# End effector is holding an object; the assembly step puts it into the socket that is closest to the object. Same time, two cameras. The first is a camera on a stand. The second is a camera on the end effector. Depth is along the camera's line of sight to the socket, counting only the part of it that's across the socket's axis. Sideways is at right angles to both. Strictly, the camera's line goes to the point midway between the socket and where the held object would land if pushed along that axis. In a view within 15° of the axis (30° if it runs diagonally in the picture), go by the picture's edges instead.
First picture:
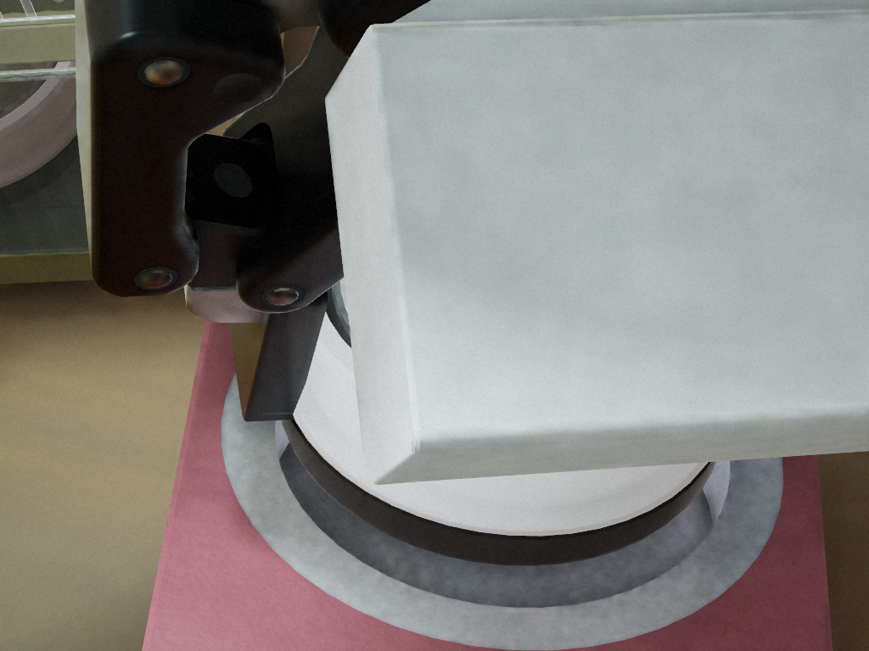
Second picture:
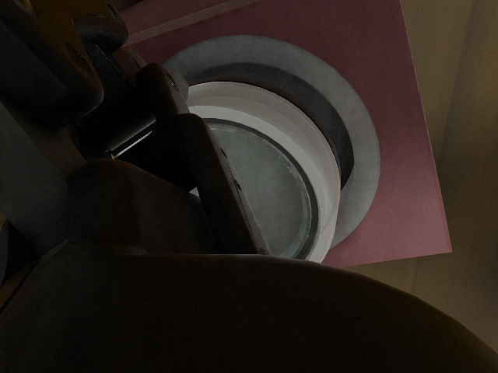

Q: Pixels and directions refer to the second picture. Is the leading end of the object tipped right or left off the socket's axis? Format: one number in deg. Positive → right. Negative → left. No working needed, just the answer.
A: 0

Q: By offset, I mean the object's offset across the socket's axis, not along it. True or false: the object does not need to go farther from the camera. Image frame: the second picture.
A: True
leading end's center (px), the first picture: [498, 409]
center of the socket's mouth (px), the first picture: [503, 439]
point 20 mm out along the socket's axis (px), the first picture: [517, 345]
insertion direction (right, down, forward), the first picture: [-0.09, 0.75, 0.65]
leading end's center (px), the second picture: [239, 172]
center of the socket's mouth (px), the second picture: [249, 163]
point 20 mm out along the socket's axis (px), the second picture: [235, 191]
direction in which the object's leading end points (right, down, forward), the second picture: [0.23, -0.48, 0.84]
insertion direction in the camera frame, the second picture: [0.22, -0.49, 0.84]
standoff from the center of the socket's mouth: 3.0 mm
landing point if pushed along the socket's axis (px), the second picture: [241, 168]
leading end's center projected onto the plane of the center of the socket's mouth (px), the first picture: [496, 423]
